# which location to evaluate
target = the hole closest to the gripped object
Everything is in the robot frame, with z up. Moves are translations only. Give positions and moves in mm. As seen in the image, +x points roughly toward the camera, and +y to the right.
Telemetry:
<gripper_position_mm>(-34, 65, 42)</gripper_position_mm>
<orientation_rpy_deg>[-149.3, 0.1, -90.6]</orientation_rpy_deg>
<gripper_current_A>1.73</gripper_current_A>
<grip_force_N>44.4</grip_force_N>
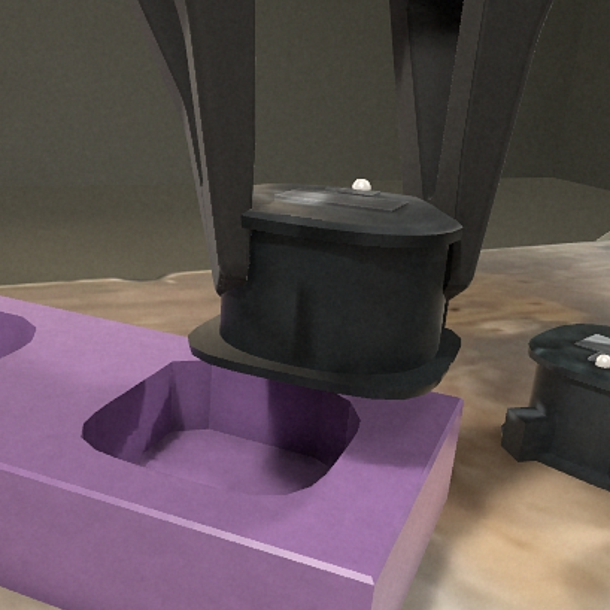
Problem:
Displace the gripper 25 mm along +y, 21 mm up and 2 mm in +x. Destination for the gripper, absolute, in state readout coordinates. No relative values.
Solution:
(-32, 90, 63)
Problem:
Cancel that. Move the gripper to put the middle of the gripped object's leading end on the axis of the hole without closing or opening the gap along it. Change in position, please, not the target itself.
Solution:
(-1, -14, 0)
